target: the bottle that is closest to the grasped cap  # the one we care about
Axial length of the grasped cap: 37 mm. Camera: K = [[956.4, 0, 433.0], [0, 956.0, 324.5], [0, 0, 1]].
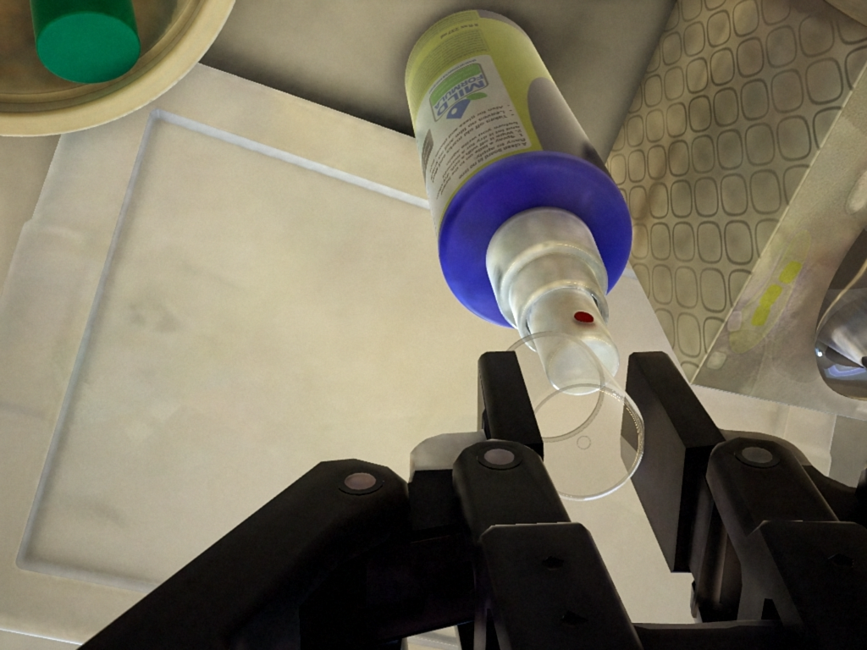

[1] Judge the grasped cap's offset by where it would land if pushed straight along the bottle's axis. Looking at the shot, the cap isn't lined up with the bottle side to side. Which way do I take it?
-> Right

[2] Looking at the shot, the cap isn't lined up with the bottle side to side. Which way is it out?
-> Left

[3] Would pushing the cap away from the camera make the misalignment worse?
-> No

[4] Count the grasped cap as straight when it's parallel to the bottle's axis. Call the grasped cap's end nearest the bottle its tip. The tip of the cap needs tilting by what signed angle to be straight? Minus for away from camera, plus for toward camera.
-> +22°

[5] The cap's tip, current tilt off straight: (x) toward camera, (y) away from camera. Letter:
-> y
